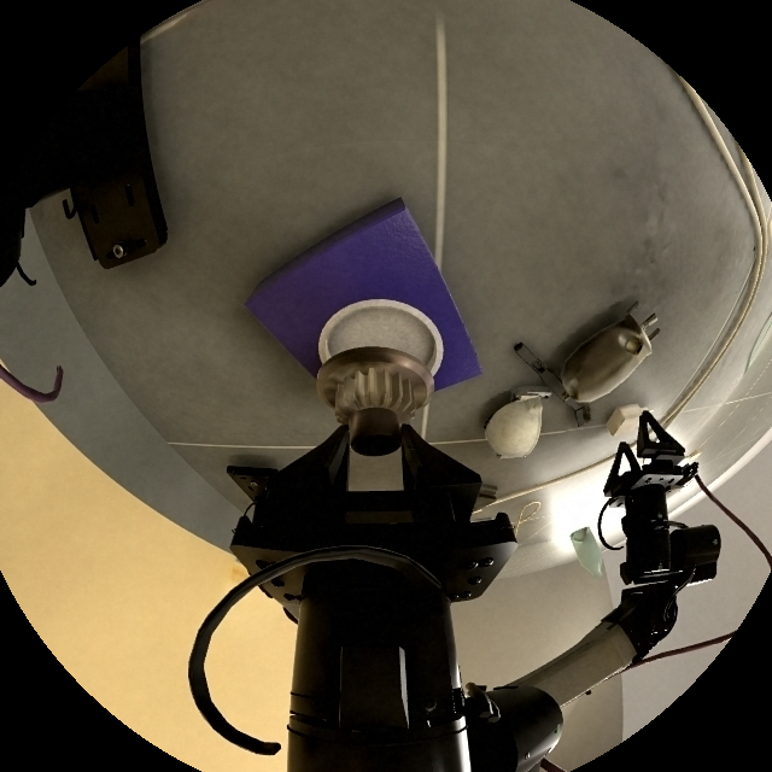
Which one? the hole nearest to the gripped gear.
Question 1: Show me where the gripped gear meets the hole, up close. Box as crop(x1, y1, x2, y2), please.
crop(220, 240, 480, 500)
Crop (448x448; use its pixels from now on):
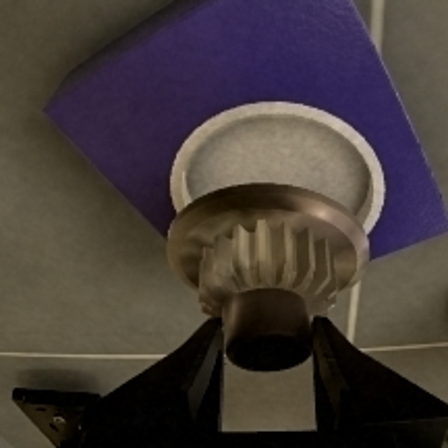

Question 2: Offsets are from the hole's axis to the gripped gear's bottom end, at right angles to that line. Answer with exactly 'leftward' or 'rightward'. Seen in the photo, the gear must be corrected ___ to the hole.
rightward

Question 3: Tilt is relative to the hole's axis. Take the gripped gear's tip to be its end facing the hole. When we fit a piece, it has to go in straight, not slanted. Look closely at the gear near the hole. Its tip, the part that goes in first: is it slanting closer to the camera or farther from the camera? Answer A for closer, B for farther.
A

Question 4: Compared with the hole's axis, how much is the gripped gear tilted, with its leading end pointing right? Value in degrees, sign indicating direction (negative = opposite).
0.4

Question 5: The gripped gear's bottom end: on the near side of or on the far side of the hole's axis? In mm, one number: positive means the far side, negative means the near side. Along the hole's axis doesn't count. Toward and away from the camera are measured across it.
7.3

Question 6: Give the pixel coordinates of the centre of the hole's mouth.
(278, 197)

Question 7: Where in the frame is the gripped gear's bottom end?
(268, 249)

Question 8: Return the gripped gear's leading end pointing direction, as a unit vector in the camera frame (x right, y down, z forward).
[-0.01, -0.81, 0.58]

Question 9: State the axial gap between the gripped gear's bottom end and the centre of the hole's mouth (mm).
22.9 mm

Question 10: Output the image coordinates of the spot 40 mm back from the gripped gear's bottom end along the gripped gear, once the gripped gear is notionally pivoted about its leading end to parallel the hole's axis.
(268, 333)

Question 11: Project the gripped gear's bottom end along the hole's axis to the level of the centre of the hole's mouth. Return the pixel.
(268, 210)
